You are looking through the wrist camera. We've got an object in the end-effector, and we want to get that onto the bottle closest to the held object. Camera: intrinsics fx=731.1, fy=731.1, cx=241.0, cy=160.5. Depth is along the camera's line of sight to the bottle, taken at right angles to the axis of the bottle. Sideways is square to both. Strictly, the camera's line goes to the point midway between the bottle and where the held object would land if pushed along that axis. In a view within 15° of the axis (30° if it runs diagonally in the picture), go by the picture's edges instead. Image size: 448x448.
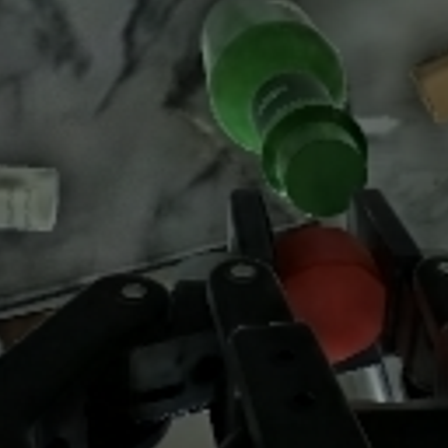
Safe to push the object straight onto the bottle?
No. Shift the object 10.2 mm right and 6.7 mm closer to the camera. Then push it straight on.
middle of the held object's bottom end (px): [316, 275]
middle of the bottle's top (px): [326, 179]
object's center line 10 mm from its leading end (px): [325, 301]
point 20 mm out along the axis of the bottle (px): [343, 214]
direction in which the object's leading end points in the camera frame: [-0.09, -0.36, 0.93]
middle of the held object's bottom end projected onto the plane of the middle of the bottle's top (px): [296, 218]
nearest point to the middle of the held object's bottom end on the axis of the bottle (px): [351, 230]
